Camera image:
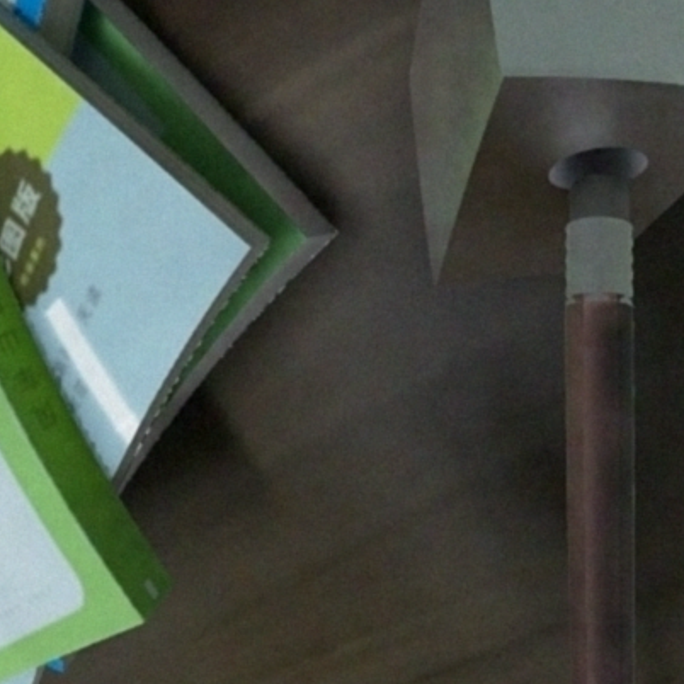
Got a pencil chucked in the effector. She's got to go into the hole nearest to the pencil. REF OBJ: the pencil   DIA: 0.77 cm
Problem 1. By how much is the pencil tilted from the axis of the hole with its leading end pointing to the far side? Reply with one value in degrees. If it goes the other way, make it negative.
-1

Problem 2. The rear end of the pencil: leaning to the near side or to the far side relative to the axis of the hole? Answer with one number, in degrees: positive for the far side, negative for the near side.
1

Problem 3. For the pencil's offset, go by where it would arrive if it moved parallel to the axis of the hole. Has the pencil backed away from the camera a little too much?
Yes

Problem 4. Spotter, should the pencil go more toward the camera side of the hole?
Yes

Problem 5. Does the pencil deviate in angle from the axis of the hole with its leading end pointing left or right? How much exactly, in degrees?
Right, 9 degrees

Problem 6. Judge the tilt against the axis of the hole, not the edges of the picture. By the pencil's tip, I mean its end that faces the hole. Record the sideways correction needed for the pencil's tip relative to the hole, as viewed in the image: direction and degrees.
Left, 9°

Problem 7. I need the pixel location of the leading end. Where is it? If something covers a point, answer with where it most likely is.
[599, 182]

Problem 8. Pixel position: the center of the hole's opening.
[598, 169]

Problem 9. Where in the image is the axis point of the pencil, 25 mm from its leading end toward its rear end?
[599, 383]

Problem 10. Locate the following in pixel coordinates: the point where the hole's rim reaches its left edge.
[549, 178]

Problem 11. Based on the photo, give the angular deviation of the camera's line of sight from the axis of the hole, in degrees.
64 degrees

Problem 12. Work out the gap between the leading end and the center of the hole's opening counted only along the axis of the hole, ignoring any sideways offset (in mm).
0.7 mm

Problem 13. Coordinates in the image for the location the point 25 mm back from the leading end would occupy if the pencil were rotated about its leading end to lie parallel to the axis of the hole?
[634, 380]

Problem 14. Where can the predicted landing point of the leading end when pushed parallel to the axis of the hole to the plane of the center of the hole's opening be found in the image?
[598, 177]

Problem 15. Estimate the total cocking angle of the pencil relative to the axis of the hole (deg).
9 degrees

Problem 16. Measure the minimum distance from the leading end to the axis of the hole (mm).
2.2 mm
